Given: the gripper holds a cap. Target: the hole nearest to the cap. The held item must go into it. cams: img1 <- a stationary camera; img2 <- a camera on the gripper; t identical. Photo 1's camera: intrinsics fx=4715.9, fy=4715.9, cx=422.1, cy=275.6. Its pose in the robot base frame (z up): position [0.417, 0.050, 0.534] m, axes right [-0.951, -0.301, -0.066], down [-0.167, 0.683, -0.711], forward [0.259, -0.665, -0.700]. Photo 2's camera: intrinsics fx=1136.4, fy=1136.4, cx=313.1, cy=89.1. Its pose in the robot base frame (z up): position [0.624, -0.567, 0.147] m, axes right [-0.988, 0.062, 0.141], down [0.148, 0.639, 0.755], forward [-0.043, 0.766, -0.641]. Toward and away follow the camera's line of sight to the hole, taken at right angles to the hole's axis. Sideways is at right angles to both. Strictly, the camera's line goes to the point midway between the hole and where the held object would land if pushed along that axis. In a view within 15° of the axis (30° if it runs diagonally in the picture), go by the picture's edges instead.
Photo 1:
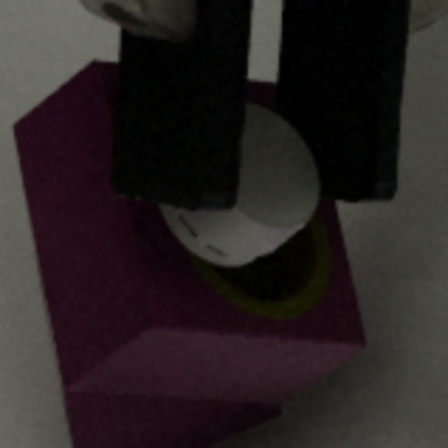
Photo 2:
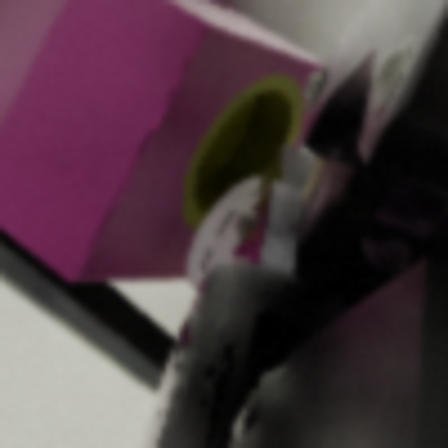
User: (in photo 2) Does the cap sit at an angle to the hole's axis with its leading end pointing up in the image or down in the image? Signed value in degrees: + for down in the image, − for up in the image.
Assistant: 1
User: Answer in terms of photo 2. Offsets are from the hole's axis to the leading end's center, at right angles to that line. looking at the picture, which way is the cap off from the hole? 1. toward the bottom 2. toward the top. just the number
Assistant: 1
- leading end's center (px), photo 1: (211, 204)
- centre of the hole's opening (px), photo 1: (254, 233)
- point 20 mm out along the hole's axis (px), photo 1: (331, 177)
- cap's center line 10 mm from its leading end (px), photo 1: (250, 175)
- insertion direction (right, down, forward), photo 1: [-0.60, 0.41, 0.69]
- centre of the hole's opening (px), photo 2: (245, 154)
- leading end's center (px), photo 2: (232, 234)
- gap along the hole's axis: 5 mm
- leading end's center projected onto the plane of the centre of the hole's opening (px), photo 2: (207, 217)
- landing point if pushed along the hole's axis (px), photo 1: (191, 219)
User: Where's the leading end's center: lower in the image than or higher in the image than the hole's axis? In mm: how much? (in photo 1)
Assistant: 7 mm higher
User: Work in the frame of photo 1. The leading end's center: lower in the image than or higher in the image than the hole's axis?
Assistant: higher
